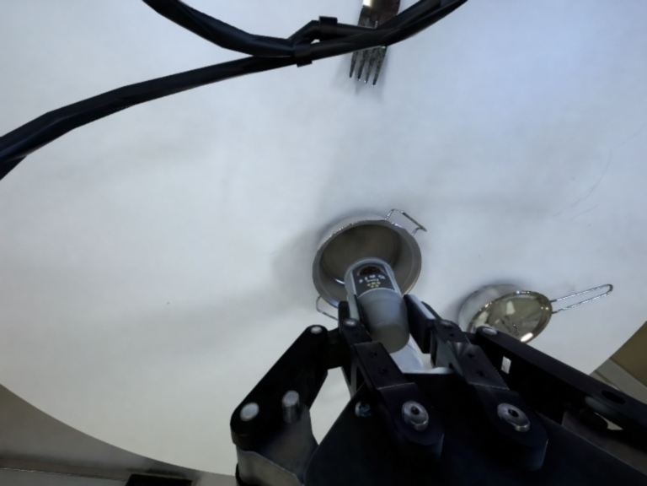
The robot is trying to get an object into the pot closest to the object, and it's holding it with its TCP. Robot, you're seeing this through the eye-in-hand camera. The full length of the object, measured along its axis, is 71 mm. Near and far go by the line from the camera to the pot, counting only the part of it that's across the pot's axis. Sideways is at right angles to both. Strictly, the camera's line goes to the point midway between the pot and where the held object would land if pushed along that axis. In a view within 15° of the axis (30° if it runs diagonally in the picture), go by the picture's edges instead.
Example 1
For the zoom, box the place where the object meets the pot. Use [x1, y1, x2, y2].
[250, 200, 460, 410]
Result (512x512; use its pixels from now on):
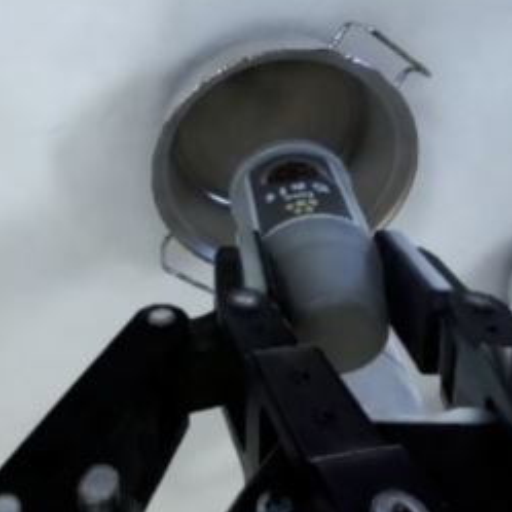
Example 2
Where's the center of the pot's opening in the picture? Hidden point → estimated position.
[285, 175]
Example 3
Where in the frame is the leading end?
[288, 191]
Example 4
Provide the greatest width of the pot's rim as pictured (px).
263
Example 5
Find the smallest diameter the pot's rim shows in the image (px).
215
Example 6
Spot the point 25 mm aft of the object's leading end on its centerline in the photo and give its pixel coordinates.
[301, 231]
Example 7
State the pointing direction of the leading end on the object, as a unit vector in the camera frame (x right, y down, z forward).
[0.02, -0.38, 0.93]
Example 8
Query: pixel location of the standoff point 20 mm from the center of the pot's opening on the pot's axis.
[298, 207]
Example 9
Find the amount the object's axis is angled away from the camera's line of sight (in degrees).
33
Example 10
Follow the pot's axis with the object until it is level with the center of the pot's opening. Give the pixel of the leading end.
[286, 185]
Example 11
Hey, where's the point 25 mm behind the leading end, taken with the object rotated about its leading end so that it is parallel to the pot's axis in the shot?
[306, 234]
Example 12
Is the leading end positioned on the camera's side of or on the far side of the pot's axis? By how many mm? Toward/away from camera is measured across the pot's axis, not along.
4.9 mm to the far side
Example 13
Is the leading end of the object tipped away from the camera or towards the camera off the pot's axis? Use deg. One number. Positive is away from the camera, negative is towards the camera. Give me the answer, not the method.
5
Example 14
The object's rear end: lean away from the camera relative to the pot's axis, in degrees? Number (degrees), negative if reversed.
-5
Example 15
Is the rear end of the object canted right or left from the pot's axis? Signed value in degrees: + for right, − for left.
-2
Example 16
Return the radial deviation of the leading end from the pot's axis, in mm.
5.0
